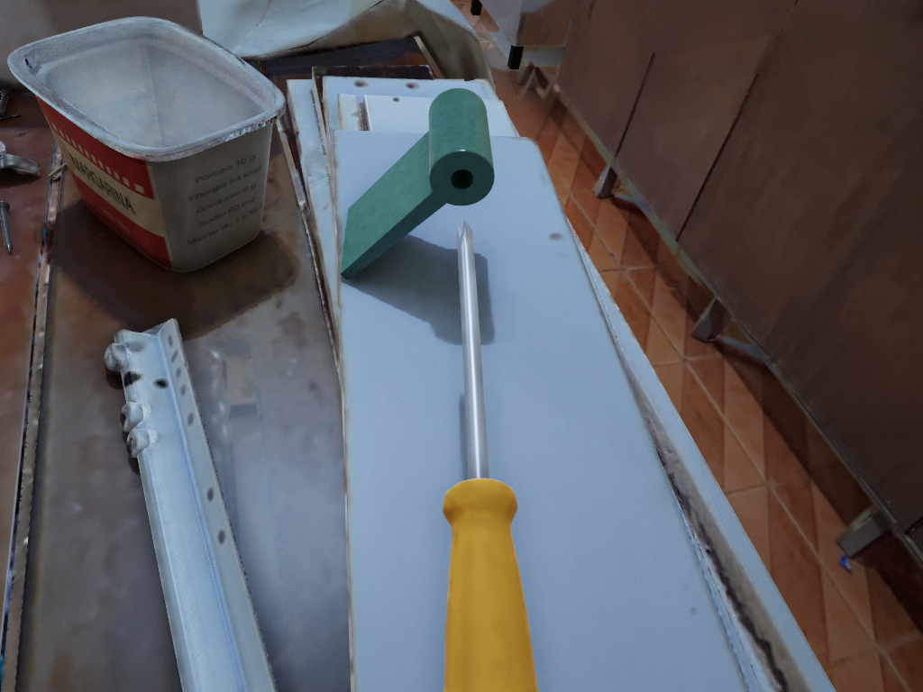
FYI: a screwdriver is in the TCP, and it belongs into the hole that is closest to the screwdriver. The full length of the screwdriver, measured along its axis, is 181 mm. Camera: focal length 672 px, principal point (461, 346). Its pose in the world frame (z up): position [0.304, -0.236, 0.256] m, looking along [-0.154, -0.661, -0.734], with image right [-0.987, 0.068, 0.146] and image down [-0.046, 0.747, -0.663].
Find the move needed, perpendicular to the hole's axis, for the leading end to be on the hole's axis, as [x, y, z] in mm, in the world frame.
[-0.6, 0.0, -1.6]
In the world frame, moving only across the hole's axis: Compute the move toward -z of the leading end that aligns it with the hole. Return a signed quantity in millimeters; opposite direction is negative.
+1.6
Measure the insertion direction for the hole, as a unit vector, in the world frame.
[-0.03, -1.00, 0.00]
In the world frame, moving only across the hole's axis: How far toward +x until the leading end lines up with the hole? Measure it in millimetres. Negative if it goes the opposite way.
-0.6
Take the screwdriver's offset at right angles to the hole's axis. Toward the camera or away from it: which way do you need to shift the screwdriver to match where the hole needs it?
Away
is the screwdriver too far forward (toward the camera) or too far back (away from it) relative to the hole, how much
too far forward, 1.7 mm
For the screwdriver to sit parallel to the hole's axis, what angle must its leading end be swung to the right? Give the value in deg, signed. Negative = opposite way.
-0.4
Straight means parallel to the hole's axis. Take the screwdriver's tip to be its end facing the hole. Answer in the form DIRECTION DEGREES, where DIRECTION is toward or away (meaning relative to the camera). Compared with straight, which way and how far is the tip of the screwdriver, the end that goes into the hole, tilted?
toward 5.5
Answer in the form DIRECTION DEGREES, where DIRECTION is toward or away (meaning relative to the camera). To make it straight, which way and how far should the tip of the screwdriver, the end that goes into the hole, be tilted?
away 5.5
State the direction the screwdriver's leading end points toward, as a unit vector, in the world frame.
[-0.02, -1.00, 0.09]
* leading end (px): (463, 220)
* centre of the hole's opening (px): (462, 179)
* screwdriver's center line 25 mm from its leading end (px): (467, 281)
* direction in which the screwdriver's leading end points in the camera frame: [-0.04, -0.81, 0.59]
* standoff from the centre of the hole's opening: 23.9 mm
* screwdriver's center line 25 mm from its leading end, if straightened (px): (467, 275)
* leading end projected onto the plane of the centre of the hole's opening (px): (461, 175)
